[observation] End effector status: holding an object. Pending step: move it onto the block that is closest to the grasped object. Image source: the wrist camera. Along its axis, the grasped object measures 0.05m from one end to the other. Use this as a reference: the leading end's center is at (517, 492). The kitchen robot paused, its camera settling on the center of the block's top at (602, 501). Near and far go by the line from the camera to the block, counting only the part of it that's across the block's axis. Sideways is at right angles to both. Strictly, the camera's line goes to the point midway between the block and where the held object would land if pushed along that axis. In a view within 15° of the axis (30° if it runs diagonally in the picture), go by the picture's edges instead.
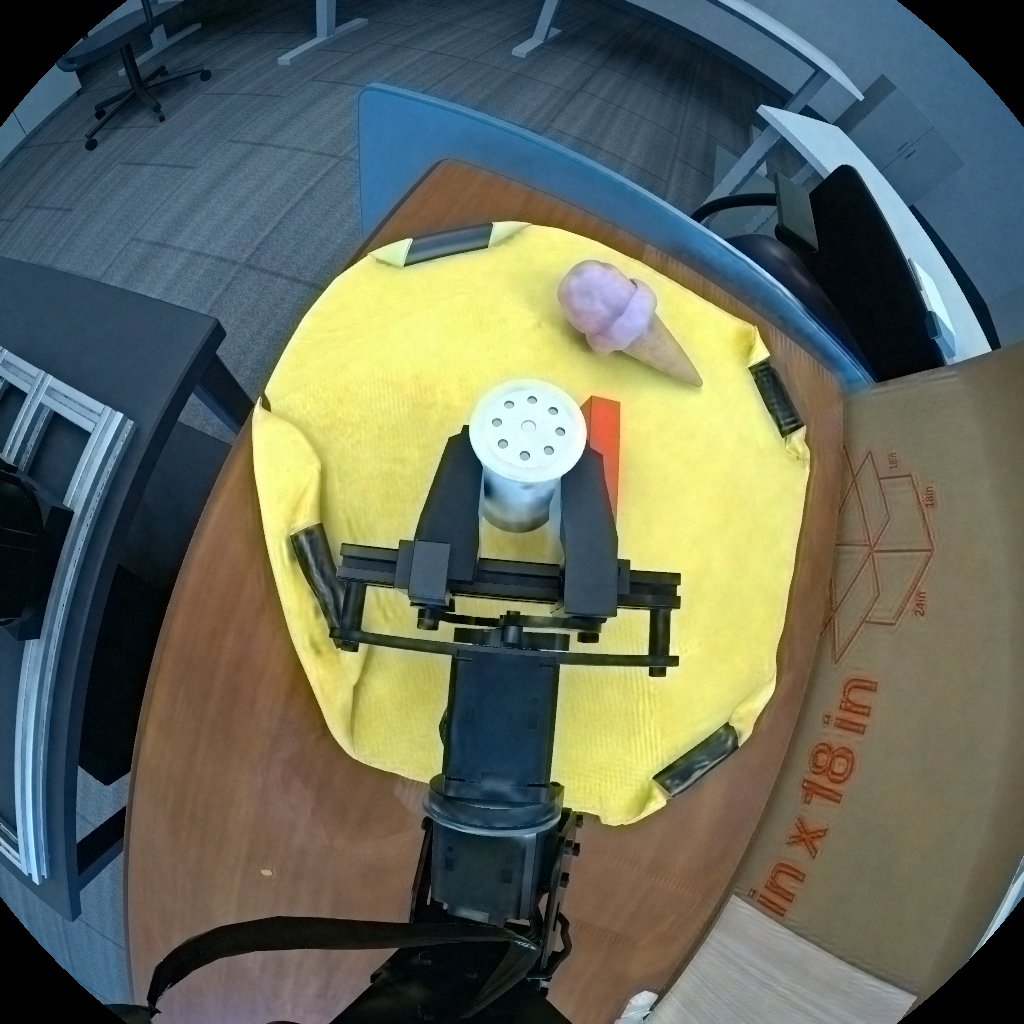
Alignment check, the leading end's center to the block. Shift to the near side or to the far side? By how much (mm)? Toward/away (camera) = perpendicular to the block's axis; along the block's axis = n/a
far side, 28.8 mm

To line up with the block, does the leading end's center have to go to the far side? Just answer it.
yes

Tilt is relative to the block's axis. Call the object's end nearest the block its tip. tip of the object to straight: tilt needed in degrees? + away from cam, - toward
-5°

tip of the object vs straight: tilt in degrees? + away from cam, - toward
+5°

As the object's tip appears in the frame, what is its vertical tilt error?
Tip tilted down
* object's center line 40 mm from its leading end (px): (525, 443)
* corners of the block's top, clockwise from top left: (591, 394), (621, 401), (610, 617), (576, 615)
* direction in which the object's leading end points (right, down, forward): [-0.05, 0.29, 0.96]
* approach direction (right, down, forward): [-0.22, 0.16, 0.96]
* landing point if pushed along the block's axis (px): (515, 494)
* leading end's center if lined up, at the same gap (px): (606, 499)
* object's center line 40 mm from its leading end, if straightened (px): (552, 461)
